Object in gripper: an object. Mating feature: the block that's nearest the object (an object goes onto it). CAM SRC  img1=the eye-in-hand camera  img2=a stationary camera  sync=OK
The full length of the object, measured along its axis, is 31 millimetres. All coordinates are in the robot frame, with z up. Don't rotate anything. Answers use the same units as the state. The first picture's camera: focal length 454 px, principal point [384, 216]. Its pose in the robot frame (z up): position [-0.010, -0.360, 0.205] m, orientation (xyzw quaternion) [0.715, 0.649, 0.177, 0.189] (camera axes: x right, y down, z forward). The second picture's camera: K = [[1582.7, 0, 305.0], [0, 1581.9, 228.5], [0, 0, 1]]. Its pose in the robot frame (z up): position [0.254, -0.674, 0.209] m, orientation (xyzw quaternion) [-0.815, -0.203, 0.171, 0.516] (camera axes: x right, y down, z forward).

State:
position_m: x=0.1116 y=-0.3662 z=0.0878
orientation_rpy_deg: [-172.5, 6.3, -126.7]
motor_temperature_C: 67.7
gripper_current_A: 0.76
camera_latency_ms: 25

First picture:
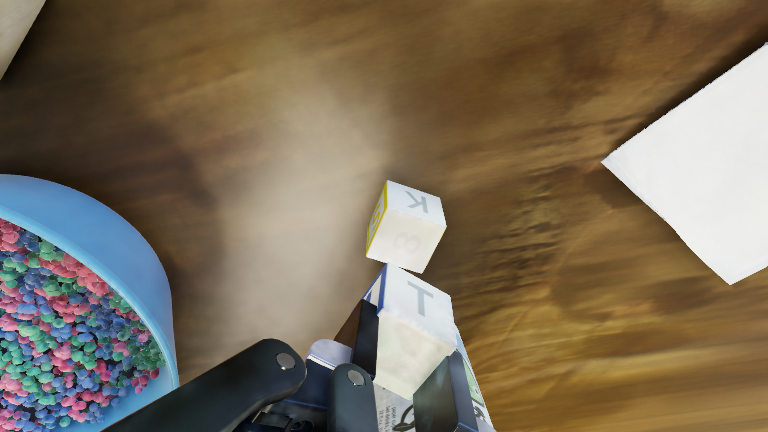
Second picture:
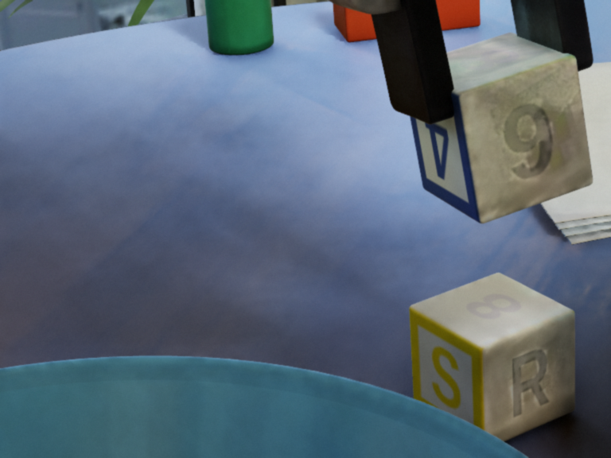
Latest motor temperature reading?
67.7 C
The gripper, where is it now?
x=0.1116 y=-0.3662 z=0.0878
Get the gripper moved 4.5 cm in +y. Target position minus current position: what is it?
x=0.0000 y=0.0450 z=0.0000
